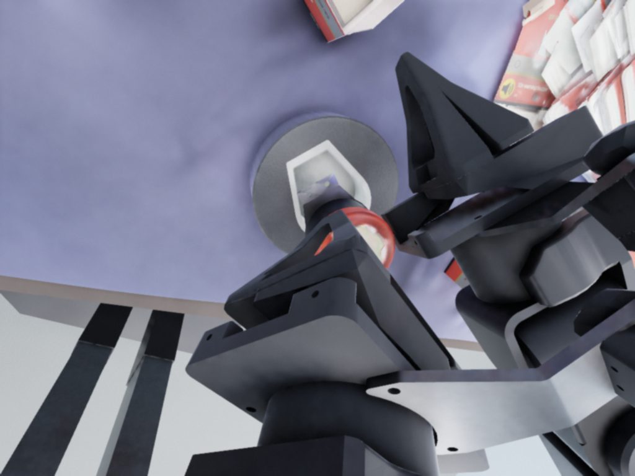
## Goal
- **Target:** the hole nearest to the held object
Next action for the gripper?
Swing the held object's back end 3 degrees right and 5 degrees toward the bottom of the picture, pivoting on its leading end. Move the held object 4.3 mm right and 8.2 mm toward the top of the picture. Then guide it straight in.
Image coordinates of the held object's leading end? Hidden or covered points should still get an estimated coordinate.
(335, 222)
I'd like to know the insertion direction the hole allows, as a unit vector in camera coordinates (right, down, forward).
[-0.24, -0.46, 0.86]
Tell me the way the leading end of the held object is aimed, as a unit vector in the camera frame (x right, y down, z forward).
[-0.18, -0.38, 0.91]
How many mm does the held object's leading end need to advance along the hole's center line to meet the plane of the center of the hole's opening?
30.0 mm
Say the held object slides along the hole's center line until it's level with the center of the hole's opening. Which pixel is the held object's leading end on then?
(324, 207)
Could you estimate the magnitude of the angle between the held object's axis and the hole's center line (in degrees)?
6 degrees
